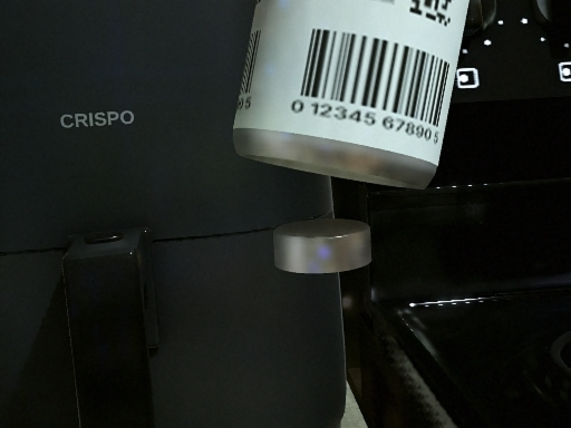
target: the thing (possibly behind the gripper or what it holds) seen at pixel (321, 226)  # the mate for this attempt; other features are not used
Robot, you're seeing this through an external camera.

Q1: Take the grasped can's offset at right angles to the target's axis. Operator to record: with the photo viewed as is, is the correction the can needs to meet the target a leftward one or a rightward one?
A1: Leftward
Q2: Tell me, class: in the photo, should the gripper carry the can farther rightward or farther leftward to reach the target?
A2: It should carry it farther leftward.
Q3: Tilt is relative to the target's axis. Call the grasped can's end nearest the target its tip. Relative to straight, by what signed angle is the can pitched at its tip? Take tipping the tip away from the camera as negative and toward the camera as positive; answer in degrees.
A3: +9°
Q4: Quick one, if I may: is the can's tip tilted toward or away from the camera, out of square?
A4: Toward
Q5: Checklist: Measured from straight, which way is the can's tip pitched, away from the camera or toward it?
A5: The tip is pitched 9° toward the camera.
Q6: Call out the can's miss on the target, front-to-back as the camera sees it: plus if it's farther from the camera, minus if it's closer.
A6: -5 mm
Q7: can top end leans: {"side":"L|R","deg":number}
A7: {"side":"R","deg":13}
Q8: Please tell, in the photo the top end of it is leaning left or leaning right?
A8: right
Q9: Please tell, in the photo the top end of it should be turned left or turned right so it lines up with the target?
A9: left
